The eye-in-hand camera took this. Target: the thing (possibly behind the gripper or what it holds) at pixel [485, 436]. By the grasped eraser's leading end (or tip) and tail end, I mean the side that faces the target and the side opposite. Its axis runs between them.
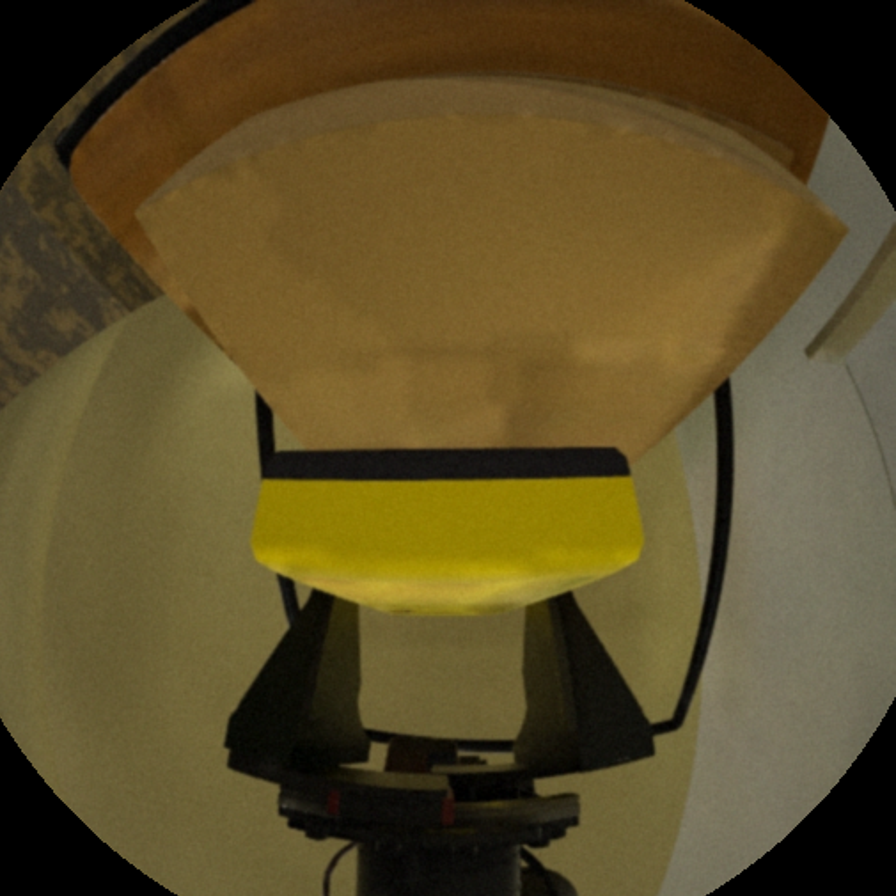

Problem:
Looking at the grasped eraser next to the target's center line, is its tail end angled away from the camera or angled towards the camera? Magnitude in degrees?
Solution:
6 deg towards
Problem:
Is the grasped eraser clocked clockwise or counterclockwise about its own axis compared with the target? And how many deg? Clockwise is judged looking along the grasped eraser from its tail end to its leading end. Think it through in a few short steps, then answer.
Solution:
Across its leading end, its midline runs from [359, 539] to [535, 539]
Matched to the target, that would run from [359, 539] to [535, 539]
So it's rolled about 0°
Final answer: 0 deg
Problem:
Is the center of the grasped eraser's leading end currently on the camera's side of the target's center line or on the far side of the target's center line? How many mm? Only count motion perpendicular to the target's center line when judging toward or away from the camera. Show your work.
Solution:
Leading end at [447, 541], target at [485, 436]
Gap along the axis ≈ 42.3 mm
Pushed straight on, it lands at [447, 434]
Its miss has a component of 2.6 px towards the camera
Scale that way ≈ 1.09 px/mm
Offset = 2.6 / 1.09 = 2.4 mm
Final answer: 2.4 mm to the camera's side
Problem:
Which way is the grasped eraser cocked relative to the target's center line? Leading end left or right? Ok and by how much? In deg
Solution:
1 deg left
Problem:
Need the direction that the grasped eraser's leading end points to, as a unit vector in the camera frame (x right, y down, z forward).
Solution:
[0.01, -0.88, 0.48]
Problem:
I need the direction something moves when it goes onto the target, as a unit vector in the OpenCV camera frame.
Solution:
[0.01, -0.92, 0.39]
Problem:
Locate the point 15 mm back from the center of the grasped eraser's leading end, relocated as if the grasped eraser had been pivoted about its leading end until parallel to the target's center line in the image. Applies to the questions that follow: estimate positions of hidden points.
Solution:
[446, 582]
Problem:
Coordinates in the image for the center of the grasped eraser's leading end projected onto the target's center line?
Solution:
[489, 541]
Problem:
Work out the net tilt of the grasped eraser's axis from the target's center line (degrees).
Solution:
6
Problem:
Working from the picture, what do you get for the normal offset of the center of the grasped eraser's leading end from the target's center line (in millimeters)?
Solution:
15.3
